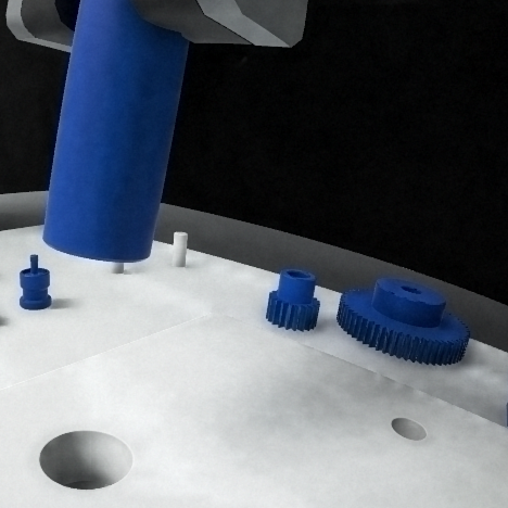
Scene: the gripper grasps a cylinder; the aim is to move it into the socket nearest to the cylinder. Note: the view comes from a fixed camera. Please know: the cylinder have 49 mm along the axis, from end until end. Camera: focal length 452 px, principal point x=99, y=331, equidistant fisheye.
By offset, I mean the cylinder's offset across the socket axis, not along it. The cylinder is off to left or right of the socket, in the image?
Right
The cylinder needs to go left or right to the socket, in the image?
Left
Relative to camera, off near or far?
Far
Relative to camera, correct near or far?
Near
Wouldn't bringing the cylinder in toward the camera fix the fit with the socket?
Yes
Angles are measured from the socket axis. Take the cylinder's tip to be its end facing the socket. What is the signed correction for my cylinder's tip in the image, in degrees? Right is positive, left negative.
8°
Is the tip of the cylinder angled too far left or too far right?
Too far left
